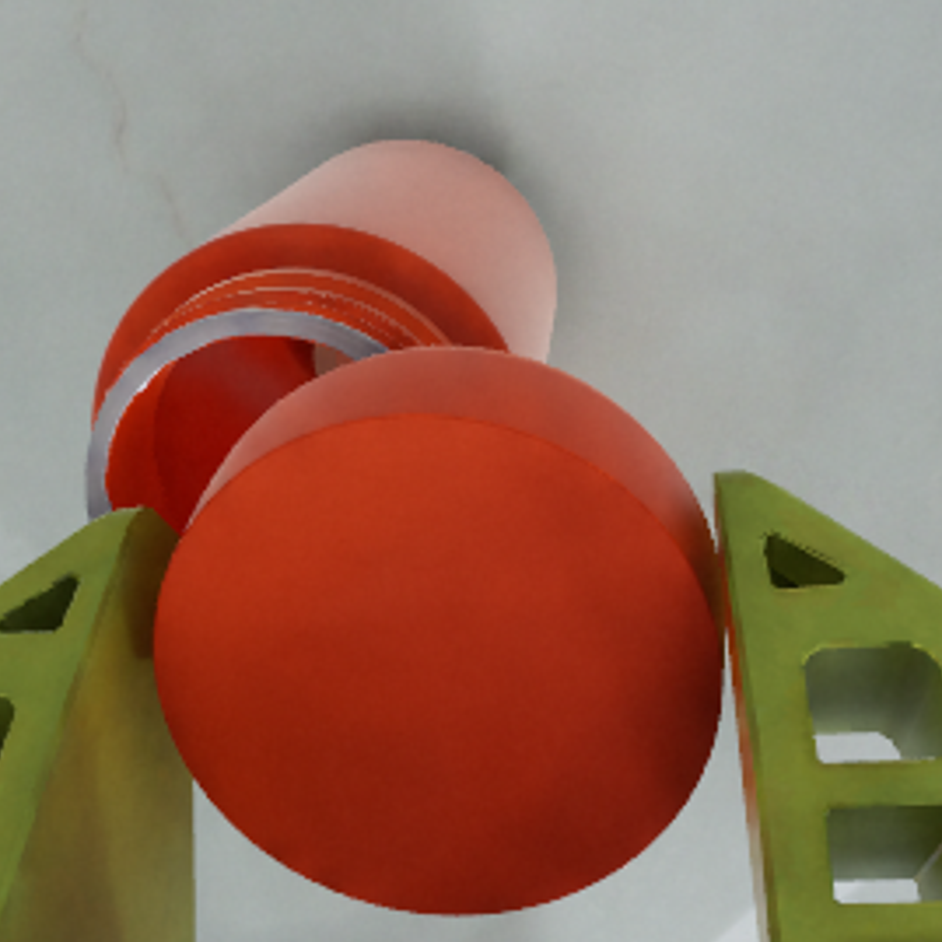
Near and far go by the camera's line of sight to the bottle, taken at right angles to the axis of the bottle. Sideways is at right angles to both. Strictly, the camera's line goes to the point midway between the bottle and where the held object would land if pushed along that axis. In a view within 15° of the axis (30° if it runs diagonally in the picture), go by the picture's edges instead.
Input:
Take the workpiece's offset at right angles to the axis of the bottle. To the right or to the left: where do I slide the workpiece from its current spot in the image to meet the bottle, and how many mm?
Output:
To the left, 20.6 mm

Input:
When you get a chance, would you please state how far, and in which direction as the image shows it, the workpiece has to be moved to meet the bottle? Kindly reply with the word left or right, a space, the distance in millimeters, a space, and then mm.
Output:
left 20.6 mm

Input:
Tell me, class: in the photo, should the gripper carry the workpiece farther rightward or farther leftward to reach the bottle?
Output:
It should carry it farther leftward.

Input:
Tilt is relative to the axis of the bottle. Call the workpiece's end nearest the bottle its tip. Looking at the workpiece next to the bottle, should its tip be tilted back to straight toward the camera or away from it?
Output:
Its tip should be tilted back away from the camera.

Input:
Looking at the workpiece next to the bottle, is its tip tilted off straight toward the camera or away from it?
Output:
Its tip is tilted off toward the camera.
